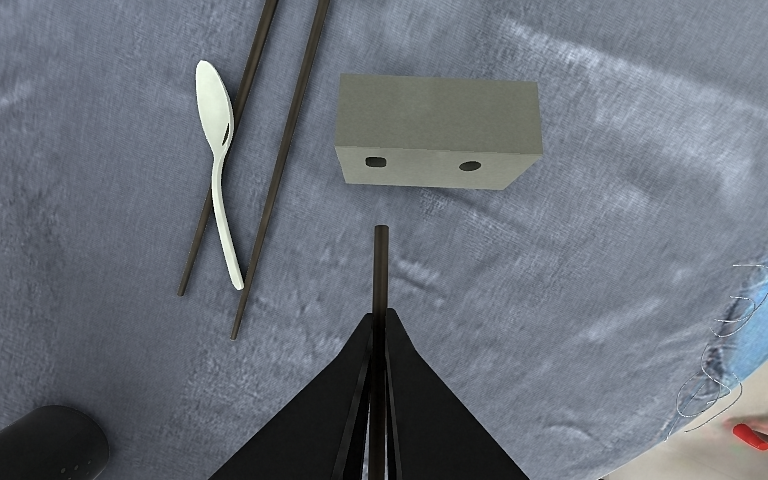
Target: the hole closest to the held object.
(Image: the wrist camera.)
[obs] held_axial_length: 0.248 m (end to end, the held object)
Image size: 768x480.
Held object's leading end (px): [381, 226]
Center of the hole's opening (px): [376, 162]
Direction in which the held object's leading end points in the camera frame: [0.02, -0.98, 0.22]
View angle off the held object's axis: 75°
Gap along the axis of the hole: 32 mm
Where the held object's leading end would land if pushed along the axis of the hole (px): [384, 159]
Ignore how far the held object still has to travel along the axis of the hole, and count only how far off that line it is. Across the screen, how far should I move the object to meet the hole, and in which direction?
4 mm to the left
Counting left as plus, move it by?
4 mm
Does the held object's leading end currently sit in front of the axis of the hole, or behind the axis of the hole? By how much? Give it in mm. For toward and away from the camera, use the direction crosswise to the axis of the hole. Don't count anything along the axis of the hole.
3 mm in front
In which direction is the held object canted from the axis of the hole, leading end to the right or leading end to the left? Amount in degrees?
1° left
